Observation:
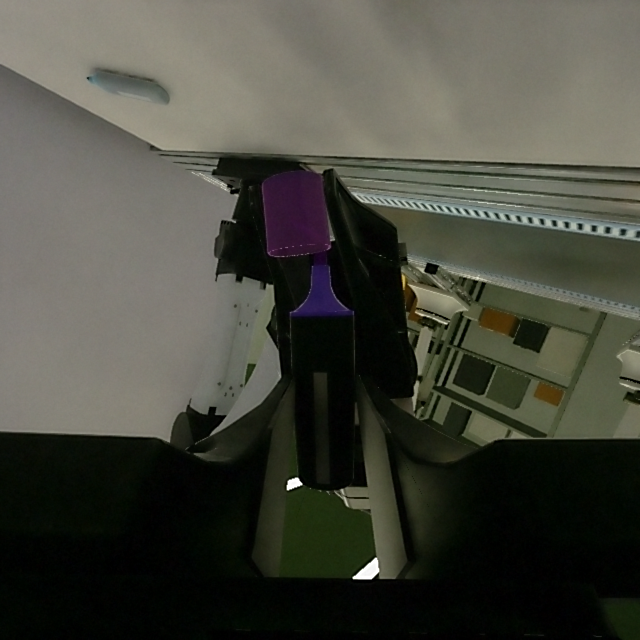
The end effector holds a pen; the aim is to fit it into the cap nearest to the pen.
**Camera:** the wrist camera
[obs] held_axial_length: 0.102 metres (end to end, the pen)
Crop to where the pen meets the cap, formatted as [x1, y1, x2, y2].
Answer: [240, 190, 390, 340]
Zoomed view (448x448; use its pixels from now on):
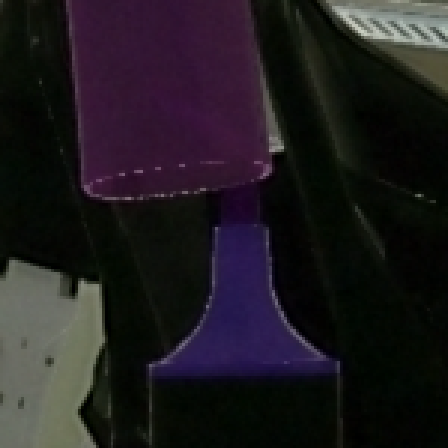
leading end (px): (240, 180)
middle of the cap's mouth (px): (177, 180)
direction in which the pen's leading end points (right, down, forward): [-0.02, -1.00, -0.04]
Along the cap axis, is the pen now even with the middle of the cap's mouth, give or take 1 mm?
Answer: yes
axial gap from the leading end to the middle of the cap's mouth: 0.7 mm
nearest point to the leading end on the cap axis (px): (178, 185)
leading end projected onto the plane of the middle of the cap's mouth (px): (240, 175)
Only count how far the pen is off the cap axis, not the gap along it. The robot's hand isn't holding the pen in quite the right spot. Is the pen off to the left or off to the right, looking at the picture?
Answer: It's off to the right.
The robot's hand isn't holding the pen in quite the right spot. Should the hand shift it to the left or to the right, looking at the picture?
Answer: It should shift it to the left.
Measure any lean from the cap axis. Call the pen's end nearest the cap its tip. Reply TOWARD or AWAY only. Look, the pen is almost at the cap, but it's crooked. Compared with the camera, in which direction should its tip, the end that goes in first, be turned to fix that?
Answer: AWAY
